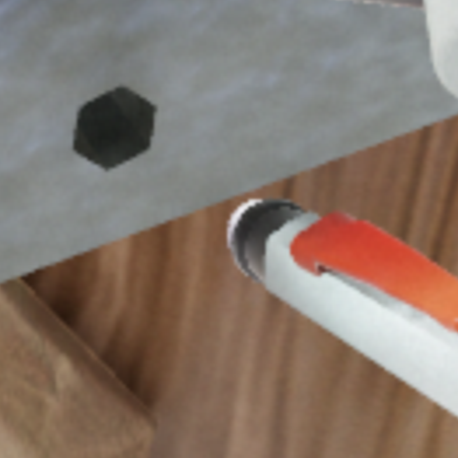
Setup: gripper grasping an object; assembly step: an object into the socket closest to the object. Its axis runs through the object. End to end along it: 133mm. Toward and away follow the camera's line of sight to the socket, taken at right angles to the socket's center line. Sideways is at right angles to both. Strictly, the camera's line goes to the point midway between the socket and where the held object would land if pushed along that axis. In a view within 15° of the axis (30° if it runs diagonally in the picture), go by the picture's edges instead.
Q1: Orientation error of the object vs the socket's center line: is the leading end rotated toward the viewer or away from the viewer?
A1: away
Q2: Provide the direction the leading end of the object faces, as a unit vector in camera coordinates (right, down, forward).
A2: [-0.40, -0.07, 0.91]
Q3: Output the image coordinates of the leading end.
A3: (257, 231)
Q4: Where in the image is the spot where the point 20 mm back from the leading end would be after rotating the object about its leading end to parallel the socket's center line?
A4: (343, 344)
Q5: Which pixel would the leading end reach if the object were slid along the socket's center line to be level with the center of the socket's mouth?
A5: (165, 111)
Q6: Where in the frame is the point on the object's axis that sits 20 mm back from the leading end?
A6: (341, 282)
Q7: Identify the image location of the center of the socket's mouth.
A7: (114, 128)
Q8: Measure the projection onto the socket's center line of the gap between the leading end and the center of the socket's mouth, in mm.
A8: 26.2 mm
